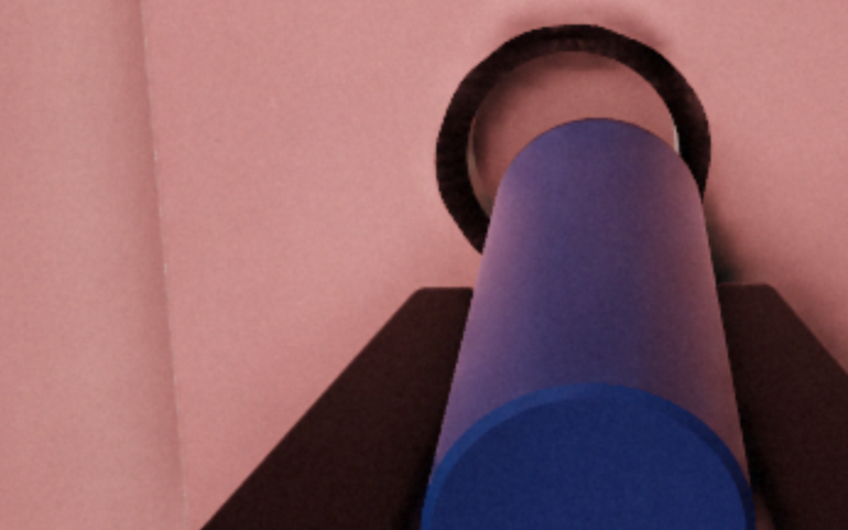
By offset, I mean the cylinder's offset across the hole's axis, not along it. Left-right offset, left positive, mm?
-1.8 mm
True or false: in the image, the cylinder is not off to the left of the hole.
True
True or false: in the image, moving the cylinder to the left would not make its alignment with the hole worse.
True
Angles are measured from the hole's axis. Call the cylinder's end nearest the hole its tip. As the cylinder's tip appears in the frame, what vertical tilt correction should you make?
Tip tilted down
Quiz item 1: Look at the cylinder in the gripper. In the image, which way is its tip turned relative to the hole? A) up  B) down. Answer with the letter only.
A
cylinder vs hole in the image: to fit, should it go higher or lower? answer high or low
high
